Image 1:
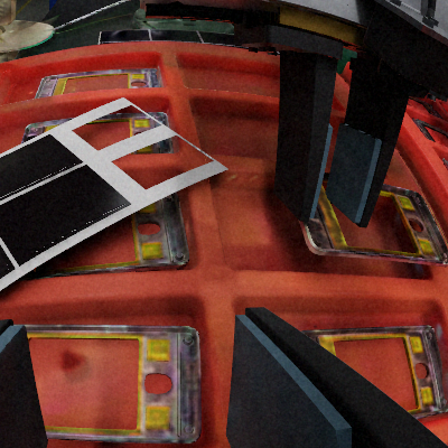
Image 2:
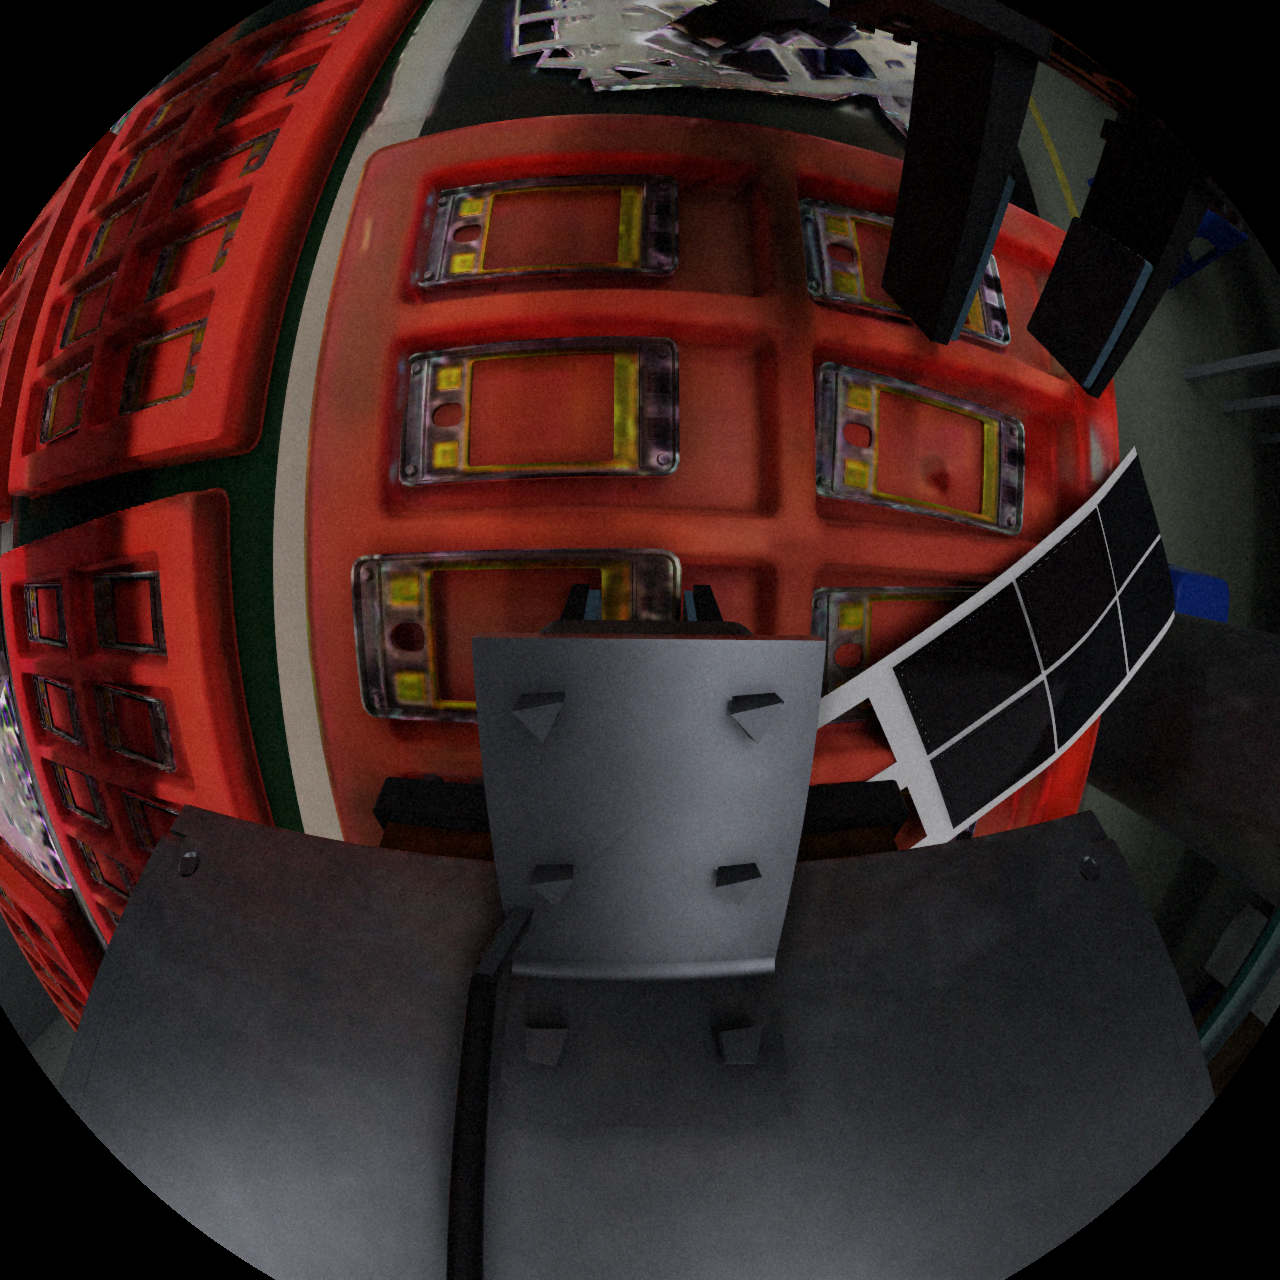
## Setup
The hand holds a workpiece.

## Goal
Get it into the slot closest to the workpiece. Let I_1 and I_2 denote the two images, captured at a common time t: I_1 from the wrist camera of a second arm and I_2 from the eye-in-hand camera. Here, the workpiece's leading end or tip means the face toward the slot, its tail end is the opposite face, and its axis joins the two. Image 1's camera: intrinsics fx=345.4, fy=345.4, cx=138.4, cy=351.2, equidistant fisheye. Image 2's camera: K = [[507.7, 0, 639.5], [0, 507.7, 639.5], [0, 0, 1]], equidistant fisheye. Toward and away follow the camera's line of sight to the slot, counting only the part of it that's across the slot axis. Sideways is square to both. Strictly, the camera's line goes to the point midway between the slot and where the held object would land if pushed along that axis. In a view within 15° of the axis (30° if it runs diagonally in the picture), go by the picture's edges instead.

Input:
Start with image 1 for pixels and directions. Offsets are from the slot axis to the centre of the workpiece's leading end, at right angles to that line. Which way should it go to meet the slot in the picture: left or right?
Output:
Left
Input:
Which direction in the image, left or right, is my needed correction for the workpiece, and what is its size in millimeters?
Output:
Left, 17 mm
